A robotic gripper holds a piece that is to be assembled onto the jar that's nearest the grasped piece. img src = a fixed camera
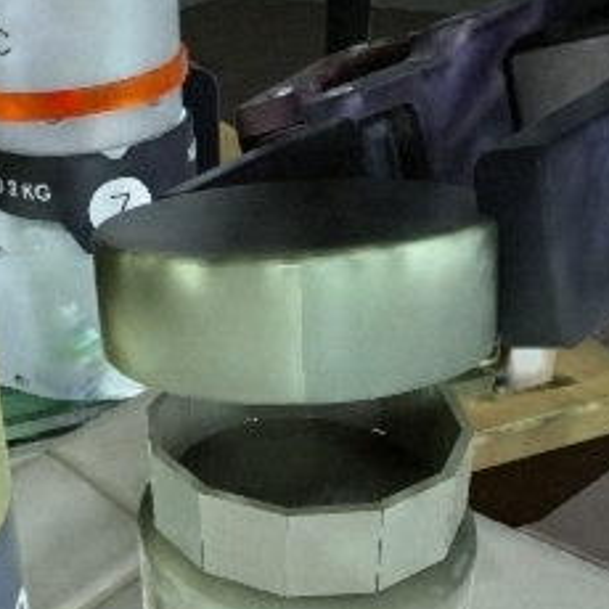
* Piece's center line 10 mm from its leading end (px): (288, 251)
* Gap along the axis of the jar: 12 mm
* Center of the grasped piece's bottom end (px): (290, 337)

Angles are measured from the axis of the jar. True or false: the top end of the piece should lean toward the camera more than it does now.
True
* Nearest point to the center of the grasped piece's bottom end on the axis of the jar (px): (304, 329)

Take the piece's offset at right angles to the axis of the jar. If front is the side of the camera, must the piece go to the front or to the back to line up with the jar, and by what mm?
To the back, 2 mm.

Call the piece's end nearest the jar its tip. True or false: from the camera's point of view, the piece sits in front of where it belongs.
True
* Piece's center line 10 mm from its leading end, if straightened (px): (292, 257)
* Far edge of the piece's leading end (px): (294, 286)
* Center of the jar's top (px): (302, 417)
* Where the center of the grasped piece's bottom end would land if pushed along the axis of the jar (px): (289, 425)
